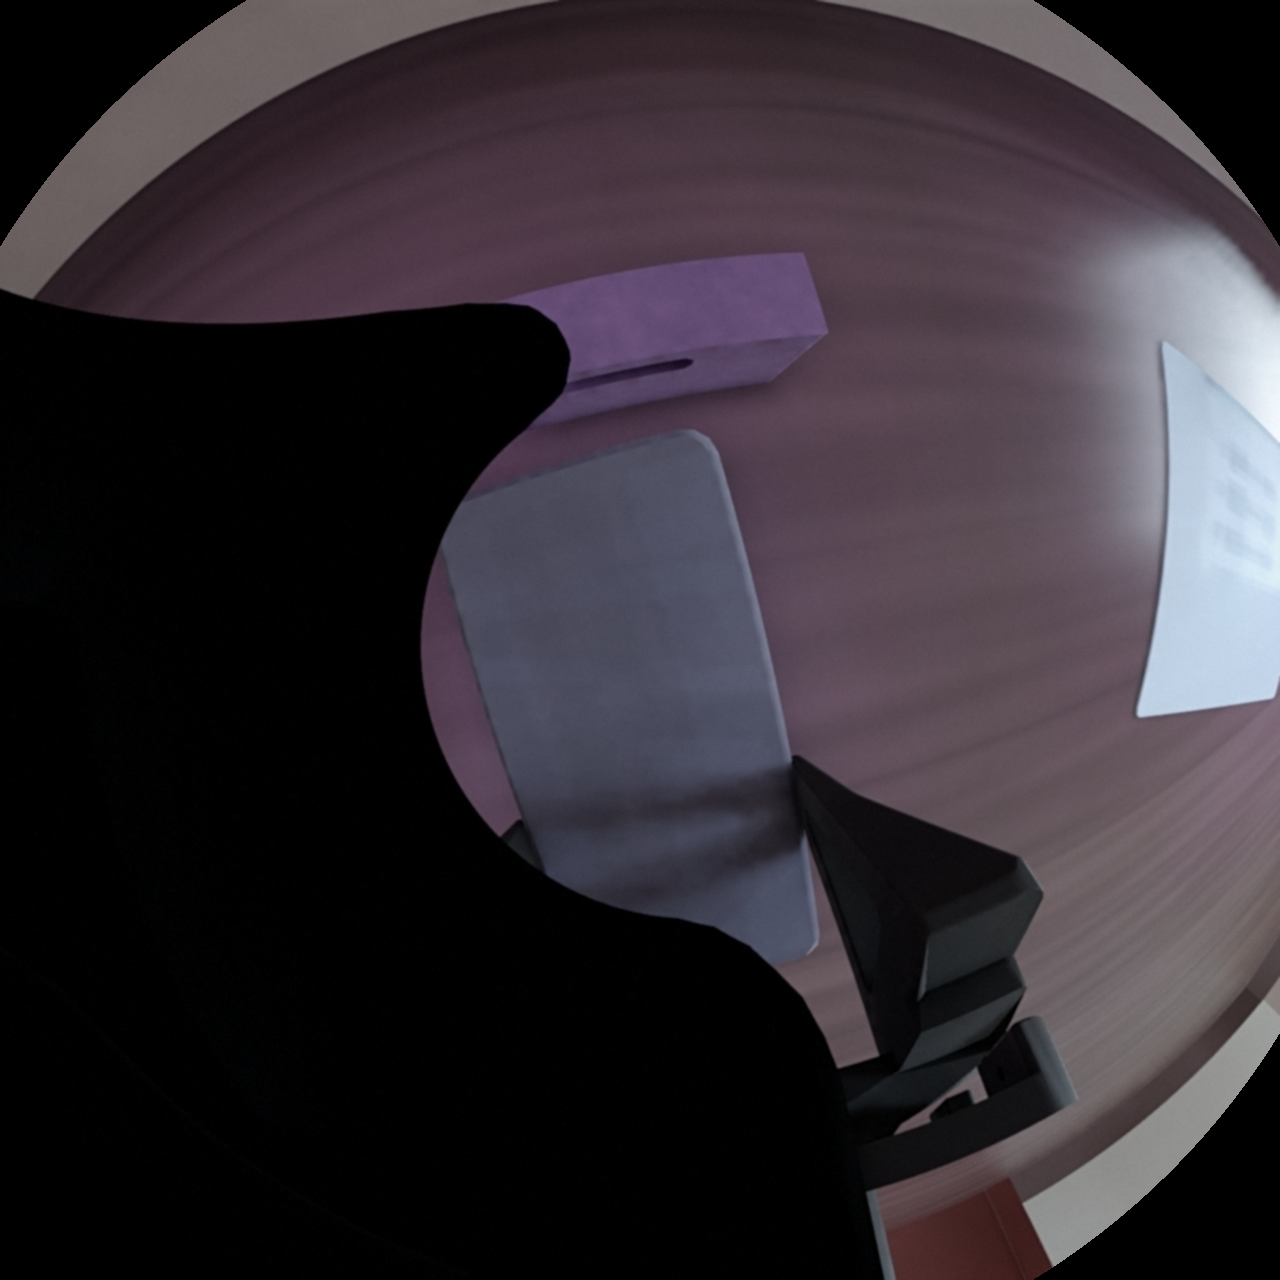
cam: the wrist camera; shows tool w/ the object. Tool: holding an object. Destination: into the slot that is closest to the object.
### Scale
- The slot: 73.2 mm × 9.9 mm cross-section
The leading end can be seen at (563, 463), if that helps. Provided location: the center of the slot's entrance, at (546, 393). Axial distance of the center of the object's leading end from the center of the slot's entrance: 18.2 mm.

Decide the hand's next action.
Tilt the object's tail end 7.1 degrees away from the camera, pivoting on its leading end. Twist it 4.7 degrees clockwise, as seen from its tail end. Then slide it straight in.

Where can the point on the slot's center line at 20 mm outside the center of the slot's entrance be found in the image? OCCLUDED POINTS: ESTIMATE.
(563, 470)

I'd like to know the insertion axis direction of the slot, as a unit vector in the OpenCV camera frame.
[-0.22, -0.95, -0.24]

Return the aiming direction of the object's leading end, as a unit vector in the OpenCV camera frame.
[-0.26, -0.96, -0.12]

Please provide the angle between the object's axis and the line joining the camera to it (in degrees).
75.6 degrees

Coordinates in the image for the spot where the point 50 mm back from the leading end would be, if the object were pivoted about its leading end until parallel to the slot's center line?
(610, 659)

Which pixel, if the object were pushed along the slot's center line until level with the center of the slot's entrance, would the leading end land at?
(547, 393)

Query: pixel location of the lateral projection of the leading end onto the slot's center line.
(562, 463)
